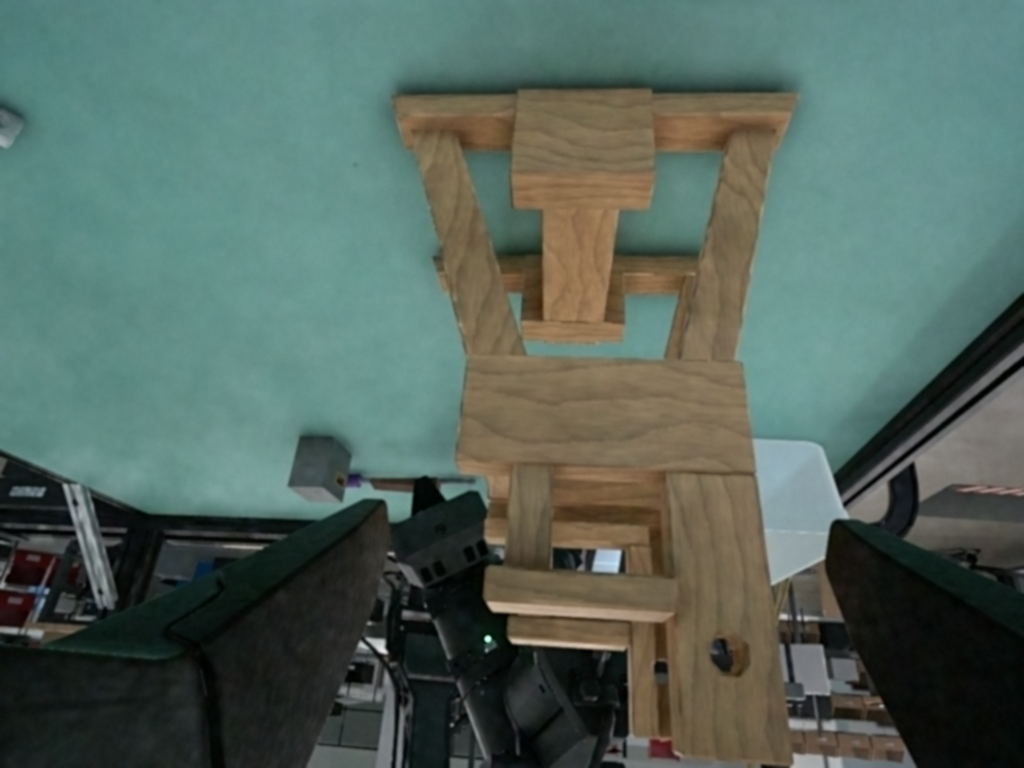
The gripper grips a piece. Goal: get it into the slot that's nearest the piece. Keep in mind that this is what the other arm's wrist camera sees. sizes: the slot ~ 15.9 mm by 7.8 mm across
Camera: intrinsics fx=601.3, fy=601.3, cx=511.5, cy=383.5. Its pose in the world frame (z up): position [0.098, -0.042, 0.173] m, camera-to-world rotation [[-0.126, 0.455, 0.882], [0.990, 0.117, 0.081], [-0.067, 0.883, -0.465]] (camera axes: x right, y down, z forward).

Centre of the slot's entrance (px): [340, 480]
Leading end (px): [371, 484]
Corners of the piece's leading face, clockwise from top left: [369, 478], [374, 486], [373, 490], [368, 482]
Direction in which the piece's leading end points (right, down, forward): [-0.99, -0.01, 0.12]
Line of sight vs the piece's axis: 71 degrees
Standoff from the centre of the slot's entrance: 27.3 mm
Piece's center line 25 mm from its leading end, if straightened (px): [402, 485]
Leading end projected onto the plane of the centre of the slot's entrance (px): [338, 483]
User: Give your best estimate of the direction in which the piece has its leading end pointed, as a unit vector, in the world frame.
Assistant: [0.23, -0.97, 0.01]
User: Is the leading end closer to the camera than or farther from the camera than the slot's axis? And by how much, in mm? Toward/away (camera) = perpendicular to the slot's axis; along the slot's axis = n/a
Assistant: 2.7 mm closer
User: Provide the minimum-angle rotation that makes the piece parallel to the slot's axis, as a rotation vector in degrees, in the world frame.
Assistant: [0, 0, 1]
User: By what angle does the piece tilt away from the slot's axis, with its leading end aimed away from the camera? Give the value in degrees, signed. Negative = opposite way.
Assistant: -1
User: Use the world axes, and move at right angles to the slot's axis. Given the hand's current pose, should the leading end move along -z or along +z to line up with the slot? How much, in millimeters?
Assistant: 2.9 mm -z
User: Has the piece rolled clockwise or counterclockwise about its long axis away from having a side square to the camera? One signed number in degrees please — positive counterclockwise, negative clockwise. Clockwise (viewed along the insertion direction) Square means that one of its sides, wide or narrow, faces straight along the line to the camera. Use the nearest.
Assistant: -26
